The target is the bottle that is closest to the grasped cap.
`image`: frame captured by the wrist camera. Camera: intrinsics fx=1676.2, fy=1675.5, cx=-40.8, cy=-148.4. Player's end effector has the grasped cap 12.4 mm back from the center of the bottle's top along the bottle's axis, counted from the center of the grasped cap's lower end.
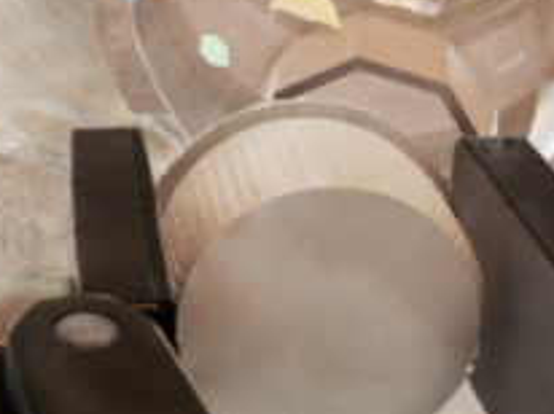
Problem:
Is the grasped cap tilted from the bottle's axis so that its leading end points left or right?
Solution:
Left
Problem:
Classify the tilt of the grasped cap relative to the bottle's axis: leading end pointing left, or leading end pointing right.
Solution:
Left
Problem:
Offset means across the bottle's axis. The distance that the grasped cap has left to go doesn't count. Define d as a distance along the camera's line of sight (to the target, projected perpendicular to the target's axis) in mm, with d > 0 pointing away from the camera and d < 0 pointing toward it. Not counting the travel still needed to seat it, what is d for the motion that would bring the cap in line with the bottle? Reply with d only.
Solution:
-2.9
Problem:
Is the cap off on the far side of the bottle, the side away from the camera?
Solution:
Yes
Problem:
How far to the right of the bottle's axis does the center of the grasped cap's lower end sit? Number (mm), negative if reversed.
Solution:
-6.1
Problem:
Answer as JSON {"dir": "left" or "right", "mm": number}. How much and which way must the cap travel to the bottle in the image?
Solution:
{"dir": "right", "mm": 6.1}
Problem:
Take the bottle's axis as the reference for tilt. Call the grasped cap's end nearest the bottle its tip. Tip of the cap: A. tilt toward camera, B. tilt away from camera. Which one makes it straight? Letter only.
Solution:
A
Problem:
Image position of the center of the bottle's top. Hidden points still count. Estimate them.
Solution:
(368, 166)
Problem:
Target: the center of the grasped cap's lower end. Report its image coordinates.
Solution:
(298, 243)
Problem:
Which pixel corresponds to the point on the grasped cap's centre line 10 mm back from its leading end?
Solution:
(316, 294)
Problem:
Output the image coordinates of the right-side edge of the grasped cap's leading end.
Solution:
(455, 250)
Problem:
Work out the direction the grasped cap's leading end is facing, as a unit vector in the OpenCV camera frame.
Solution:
[0.02, -0.24, 0.97]
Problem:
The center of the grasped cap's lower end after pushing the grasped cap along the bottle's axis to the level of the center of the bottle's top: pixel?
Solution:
(306, 182)
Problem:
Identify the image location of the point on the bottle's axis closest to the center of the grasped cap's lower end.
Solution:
(365, 226)
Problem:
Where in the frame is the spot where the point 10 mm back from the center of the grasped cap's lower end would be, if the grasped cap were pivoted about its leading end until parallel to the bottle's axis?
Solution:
(291, 299)
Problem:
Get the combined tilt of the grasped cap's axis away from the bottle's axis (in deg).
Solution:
13.8
